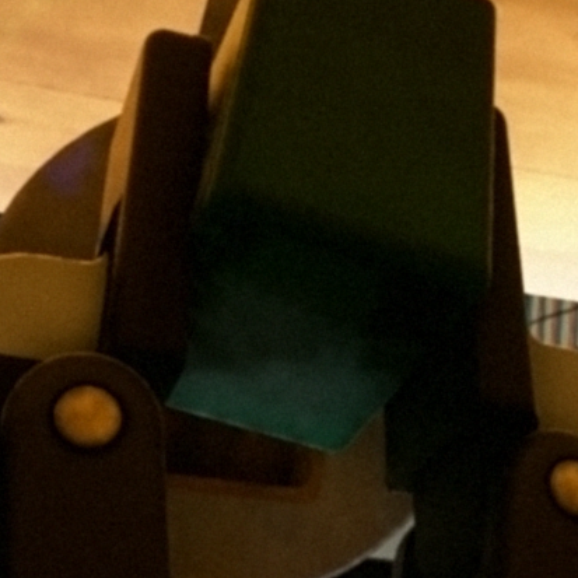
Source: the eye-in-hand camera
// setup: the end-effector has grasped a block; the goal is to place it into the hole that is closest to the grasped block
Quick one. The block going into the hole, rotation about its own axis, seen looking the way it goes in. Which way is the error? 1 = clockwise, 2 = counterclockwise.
1

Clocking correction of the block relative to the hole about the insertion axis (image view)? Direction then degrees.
CCW 6 deg

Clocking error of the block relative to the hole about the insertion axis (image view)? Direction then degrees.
CW 6 deg

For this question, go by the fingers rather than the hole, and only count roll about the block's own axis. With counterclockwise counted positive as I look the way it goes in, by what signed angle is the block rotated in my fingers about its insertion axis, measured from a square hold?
-7°

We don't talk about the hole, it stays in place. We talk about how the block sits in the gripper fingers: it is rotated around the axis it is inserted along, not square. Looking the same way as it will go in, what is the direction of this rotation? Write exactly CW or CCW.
CW

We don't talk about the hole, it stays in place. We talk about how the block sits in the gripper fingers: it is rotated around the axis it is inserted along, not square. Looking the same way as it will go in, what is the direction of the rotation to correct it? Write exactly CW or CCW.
CCW

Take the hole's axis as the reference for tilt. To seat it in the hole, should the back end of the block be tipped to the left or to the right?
left

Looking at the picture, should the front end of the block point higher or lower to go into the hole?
higher

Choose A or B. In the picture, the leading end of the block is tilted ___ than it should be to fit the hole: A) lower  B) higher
A

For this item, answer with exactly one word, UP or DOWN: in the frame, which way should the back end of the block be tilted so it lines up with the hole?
DOWN
